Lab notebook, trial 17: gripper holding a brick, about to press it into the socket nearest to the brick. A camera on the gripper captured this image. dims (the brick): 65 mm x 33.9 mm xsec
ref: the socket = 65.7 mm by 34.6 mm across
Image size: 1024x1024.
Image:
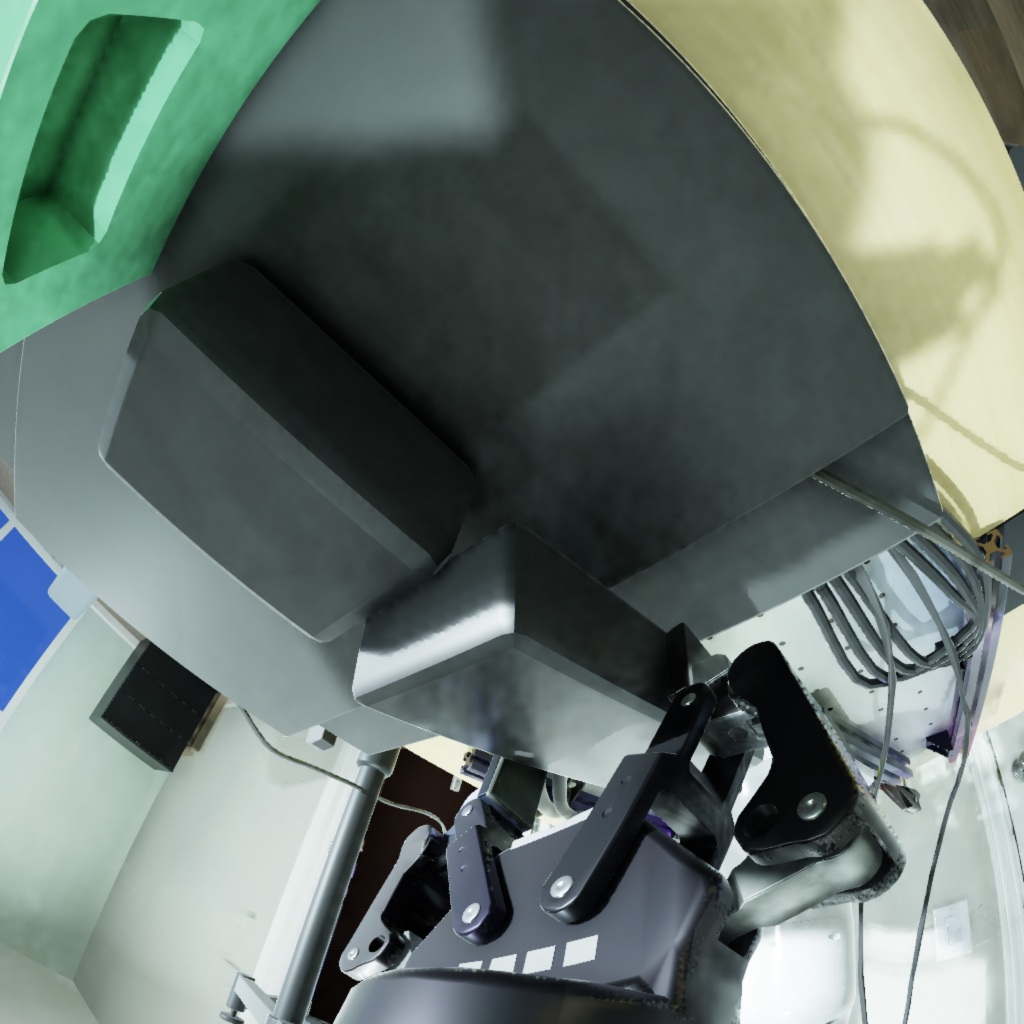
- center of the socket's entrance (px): (89, 153)
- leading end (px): (420, 615)
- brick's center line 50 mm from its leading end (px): (546, 680)
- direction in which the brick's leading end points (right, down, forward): [-0.68, -0.52, -0.52]
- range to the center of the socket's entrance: 13.4 cm
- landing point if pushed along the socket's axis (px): (50, 274)
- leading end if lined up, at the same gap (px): (520, 556)

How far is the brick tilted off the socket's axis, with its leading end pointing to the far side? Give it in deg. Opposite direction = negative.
-10

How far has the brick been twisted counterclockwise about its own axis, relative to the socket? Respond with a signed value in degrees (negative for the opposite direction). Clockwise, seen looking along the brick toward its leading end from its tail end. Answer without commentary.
-1

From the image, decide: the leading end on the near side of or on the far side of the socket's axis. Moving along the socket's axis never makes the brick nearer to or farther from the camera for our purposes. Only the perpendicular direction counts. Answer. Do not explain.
far side
